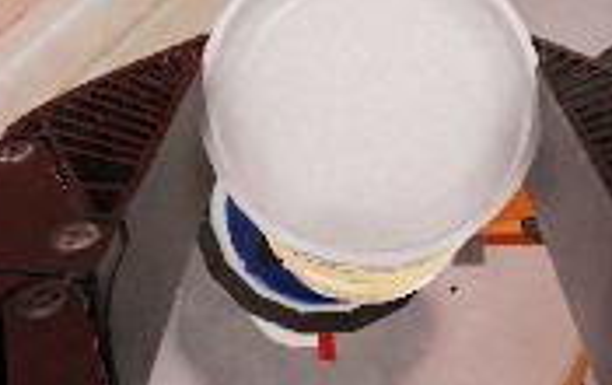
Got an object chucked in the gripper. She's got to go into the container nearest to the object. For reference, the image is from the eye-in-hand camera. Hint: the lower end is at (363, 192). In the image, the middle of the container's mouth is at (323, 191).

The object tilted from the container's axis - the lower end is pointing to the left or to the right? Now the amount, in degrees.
5° right

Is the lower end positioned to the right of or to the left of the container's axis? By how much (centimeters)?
1.2 cm right

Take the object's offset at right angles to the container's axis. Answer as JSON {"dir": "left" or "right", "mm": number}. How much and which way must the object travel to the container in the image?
{"dir": "left", "mm": 12}
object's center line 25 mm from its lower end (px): (364, 172)
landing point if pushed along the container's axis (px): (362, 195)
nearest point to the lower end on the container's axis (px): (323, 188)
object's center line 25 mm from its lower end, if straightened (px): (372, 171)
